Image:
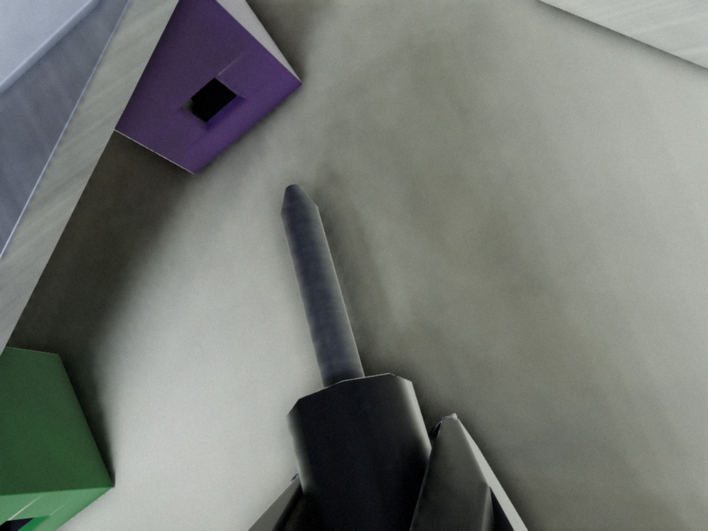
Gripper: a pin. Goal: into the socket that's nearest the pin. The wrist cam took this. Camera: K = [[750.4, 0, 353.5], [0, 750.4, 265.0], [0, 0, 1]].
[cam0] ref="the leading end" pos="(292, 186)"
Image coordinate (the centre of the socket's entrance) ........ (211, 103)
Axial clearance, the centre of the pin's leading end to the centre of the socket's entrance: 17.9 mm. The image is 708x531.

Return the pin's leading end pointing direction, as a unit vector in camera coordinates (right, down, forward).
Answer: [-0.26, -0.88, 0.41]

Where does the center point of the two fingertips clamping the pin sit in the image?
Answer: (392, 484)

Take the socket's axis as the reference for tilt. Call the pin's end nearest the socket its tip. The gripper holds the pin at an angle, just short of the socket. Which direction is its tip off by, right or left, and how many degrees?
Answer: Right, 15 degrees

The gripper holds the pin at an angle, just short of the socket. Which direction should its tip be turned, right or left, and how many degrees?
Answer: Left, 15 degrees

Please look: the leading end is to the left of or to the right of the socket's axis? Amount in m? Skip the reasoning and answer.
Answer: 0.0035 m right

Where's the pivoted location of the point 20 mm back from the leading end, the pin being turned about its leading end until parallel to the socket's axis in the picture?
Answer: (367, 307)

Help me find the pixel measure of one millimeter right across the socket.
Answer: 7.1
